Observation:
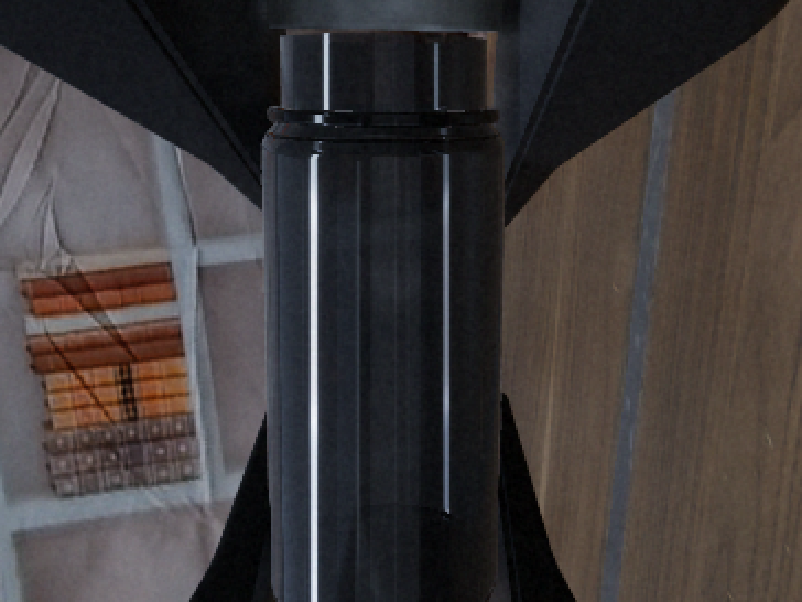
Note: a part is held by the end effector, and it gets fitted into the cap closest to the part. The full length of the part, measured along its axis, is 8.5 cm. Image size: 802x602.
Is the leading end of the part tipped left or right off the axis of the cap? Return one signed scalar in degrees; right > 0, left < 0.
0.0
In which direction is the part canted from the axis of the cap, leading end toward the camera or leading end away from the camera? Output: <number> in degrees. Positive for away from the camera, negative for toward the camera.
2.9
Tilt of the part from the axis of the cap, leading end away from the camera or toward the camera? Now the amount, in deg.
away, 2.9°
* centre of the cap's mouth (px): (385, 30)
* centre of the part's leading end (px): (384, 39)
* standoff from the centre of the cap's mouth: 1 mm
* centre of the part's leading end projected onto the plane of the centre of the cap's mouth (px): (384, 29)
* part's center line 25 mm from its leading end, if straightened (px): (384, 204)
